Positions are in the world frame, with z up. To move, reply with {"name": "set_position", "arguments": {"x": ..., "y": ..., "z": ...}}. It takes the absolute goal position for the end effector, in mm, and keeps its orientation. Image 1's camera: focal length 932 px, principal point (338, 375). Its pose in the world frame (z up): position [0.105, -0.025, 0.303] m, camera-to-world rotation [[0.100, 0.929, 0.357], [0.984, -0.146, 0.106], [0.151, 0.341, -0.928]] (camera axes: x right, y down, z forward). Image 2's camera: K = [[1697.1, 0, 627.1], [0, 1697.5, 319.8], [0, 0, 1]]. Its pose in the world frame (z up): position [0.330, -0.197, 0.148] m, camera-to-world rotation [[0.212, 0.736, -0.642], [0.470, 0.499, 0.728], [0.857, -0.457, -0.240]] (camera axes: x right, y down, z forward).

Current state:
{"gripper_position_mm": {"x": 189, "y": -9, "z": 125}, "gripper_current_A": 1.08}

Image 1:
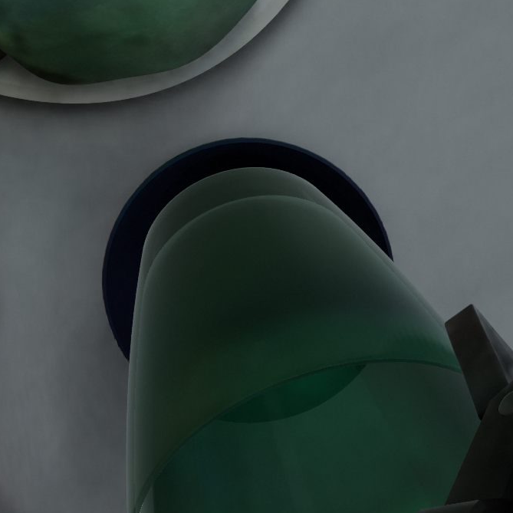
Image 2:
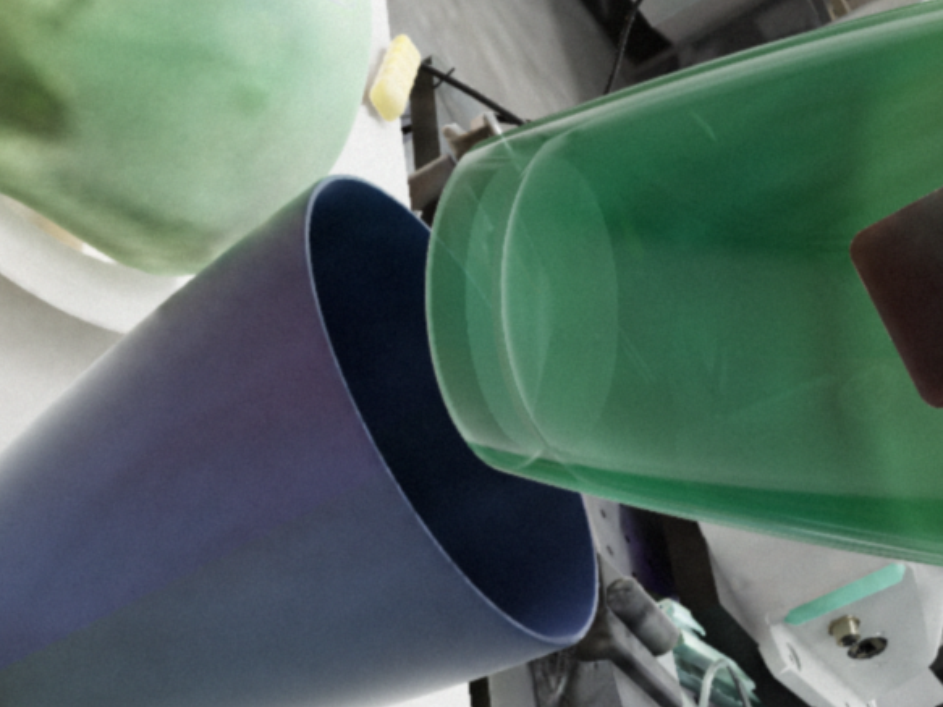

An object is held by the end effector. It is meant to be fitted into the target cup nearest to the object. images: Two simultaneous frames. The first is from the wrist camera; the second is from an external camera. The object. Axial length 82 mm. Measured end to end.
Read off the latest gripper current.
1.08 A
